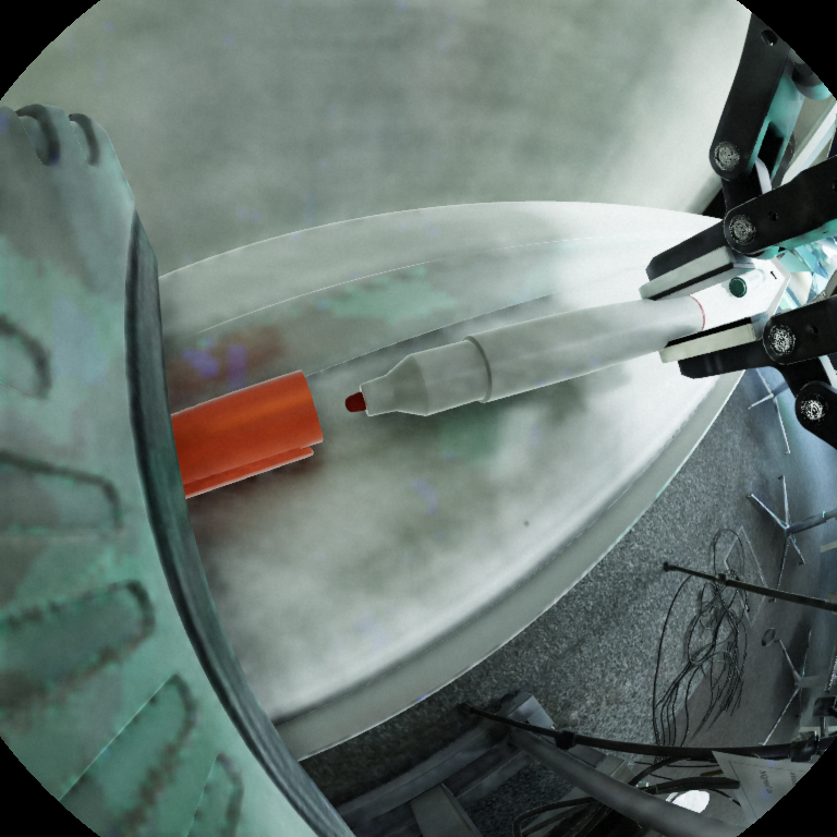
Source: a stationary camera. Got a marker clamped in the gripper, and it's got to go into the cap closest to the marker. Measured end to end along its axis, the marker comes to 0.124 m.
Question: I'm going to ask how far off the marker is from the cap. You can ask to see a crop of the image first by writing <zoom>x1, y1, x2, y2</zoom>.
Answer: <zoom>260, 320, 470, 530</zoom>
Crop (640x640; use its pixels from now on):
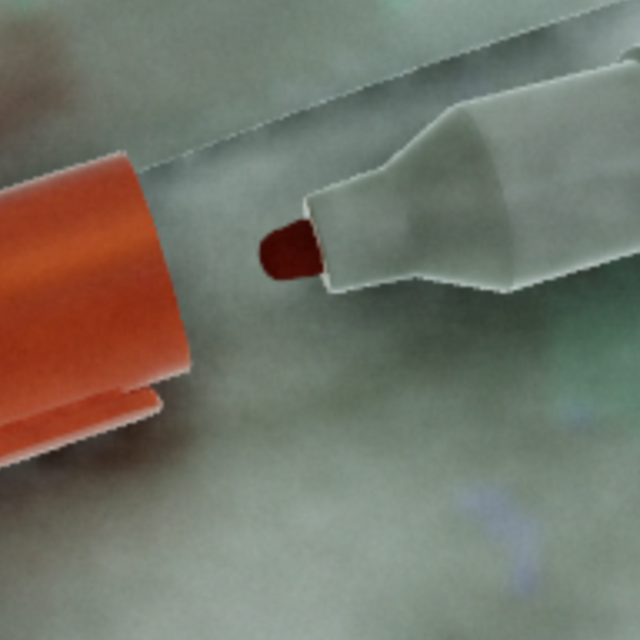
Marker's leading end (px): [260, 261]
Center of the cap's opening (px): [154, 261]
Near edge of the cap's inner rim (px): [163, 257]
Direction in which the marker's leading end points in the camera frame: [-0.93, 0.28, -0.22]
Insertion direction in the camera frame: [-0.89, 0.30, -0.35]
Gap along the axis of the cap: 6.8 mm
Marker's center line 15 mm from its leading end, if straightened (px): [456, 201]
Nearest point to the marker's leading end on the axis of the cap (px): [245, 233]
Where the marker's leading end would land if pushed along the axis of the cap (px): [167, 291]
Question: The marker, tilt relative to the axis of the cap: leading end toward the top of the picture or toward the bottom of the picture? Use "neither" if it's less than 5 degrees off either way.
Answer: neither
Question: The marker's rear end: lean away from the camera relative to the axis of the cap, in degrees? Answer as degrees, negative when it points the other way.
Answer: -8
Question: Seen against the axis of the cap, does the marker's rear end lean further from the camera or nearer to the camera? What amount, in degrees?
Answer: 8 degrees nearer
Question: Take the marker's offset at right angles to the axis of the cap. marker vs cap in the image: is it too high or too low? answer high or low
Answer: low
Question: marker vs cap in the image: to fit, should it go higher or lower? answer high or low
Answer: high
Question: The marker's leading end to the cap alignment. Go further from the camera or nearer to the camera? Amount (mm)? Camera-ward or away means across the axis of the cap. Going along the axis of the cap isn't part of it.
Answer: Hard to tell from this view: somewhere between 6.0 mm nearer and 6.0 mm further. I'd look again from closer, or from another side.
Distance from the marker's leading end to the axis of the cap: 3.4 mm
